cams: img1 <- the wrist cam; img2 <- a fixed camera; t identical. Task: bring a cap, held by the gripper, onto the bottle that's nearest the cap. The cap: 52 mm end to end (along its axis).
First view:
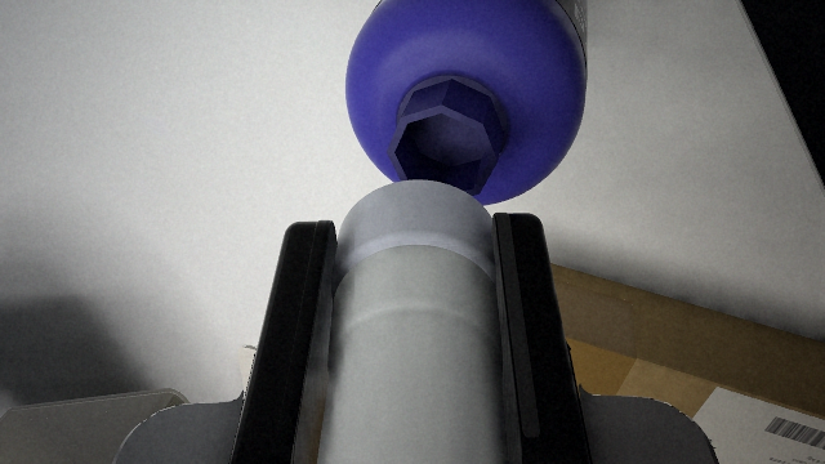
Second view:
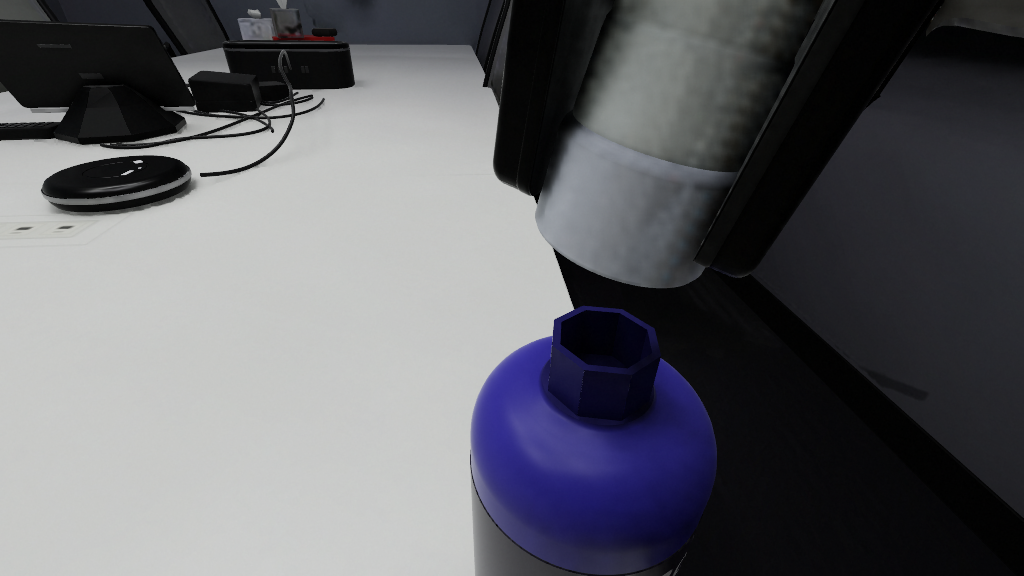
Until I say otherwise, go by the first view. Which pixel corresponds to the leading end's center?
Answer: [418, 248]
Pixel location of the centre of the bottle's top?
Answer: [441, 157]
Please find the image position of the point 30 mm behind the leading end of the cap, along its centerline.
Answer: [414, 397]
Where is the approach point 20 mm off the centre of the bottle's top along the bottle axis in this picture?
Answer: [418, 222]
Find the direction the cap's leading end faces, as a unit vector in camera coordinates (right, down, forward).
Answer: [0.02, -0.55, 0.83]
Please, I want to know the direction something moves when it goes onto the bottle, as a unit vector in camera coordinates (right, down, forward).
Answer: [0.21, -0.59, 0.78]
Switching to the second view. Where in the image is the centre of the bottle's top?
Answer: [604, 337]
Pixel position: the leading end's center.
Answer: [617, 238]
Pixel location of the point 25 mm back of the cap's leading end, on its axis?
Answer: [693, 49]
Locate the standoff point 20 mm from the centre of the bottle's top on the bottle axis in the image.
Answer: [622, 235]
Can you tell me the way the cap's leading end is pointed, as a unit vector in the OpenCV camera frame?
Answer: [-0.21, 0.80, 0.56]
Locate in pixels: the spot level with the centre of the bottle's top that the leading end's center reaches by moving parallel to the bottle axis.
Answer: [598, 350]
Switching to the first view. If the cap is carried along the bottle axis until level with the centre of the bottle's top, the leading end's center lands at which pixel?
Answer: [442, 176]
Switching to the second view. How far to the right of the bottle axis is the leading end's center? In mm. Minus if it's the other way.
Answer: -1
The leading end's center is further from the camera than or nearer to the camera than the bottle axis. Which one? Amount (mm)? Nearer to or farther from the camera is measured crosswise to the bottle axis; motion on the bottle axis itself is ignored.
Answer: Nearer, 4 mm
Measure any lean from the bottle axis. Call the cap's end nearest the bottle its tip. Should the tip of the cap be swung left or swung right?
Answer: It should be swung right.
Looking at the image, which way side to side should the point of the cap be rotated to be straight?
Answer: Right
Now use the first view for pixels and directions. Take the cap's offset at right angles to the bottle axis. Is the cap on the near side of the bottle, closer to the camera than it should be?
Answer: No
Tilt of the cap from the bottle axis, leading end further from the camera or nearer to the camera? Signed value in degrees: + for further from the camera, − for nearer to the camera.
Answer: 6
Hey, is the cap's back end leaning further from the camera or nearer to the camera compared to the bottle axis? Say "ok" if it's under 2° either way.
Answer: Nearer
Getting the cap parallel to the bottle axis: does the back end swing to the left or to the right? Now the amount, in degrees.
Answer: Left, 10°
